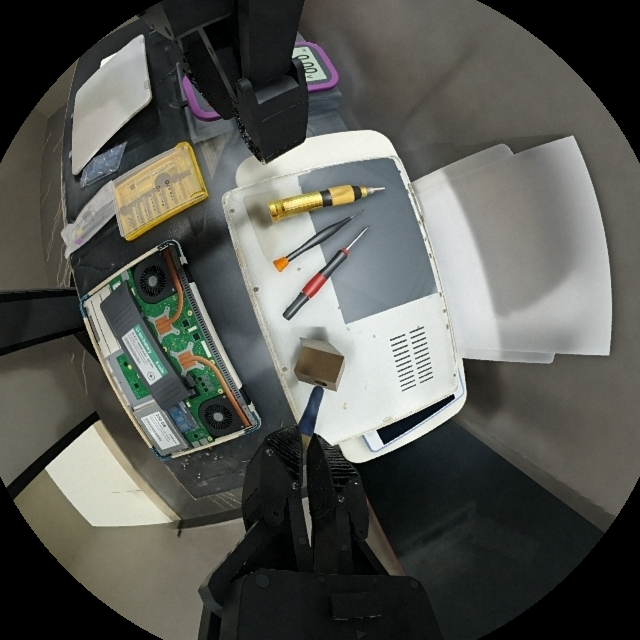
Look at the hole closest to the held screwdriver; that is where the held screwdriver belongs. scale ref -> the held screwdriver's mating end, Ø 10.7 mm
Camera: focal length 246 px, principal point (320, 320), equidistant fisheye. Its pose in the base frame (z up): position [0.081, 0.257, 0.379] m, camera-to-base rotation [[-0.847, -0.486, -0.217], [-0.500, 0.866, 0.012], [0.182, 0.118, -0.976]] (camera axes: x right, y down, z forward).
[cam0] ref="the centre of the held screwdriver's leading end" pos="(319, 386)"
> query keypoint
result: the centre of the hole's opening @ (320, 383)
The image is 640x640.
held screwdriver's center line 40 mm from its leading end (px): (305, 430)
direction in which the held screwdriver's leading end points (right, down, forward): [0.29, -0.76, 0.59]
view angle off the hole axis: 73 degrees
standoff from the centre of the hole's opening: 6 mm
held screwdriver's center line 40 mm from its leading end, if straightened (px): (303, 430)
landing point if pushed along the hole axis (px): (321, 380)
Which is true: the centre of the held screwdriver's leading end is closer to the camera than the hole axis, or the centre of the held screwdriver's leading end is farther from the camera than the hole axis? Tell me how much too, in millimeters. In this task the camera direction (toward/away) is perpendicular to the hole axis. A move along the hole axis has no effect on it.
Can't tell exactly from this view: somewhere between 16 mm closer and 2 mm closer. A closer look or another angle would help.
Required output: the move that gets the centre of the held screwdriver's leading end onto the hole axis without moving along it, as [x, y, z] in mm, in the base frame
[-2.8, 4.0, -6.4]
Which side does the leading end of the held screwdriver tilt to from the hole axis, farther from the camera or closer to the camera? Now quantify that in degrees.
farther, 5 degrees
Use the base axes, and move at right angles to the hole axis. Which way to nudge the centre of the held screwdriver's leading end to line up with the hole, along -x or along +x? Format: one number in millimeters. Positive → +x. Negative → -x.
-3
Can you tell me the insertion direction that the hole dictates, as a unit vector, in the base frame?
[0.00, -0.85, -0.53]
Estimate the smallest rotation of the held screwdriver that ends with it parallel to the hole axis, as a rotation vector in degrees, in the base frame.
[-6, 0, 0]
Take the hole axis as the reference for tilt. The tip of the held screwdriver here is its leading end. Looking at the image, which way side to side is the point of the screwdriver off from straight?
Left
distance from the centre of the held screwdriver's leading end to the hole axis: 8 mm
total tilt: 6 degrees
